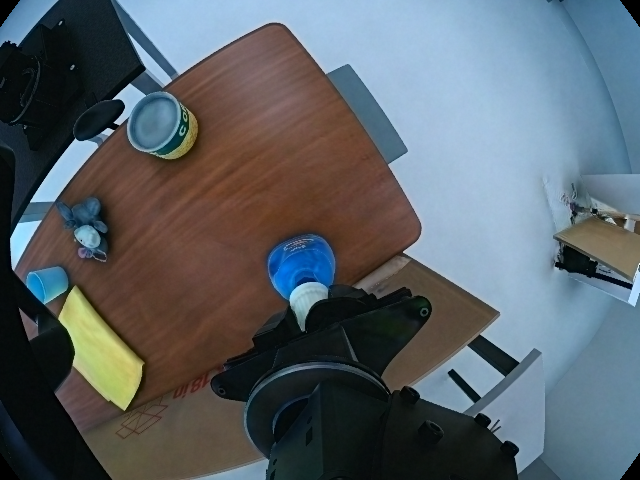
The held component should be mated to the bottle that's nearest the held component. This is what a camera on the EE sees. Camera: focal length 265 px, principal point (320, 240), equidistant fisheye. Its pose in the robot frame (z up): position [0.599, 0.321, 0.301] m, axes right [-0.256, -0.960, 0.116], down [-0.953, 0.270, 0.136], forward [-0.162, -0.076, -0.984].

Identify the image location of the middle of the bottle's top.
(307, 288)

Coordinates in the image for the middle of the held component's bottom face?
(309, 296)

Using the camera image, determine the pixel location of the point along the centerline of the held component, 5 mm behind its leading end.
(310, 301)

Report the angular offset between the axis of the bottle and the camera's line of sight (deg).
19 deg

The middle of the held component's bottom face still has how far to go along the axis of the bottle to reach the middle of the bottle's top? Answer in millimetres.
26.0 mm

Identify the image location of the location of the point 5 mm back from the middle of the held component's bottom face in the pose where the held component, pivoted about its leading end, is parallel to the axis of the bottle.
(309, 299)

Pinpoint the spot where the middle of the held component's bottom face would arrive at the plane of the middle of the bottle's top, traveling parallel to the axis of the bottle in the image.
(306, 284)

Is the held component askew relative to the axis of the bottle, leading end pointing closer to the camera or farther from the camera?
closer

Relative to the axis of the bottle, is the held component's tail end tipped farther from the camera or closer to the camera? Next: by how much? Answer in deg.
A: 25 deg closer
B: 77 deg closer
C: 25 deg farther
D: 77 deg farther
C

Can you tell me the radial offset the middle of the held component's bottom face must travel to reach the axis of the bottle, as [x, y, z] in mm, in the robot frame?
[-2.9, 0.1, 0.0]

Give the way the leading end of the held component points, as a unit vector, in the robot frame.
[0.42, 0.04, -0.91]

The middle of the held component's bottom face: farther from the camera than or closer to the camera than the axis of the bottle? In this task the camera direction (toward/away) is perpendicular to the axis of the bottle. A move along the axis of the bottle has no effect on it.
closer

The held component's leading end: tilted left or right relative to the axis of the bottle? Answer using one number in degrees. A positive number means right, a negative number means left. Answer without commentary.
-4

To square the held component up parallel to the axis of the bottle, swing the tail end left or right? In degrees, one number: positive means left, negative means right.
4

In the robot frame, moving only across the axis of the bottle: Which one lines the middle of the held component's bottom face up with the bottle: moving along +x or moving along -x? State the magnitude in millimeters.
-x, 2.9 mm
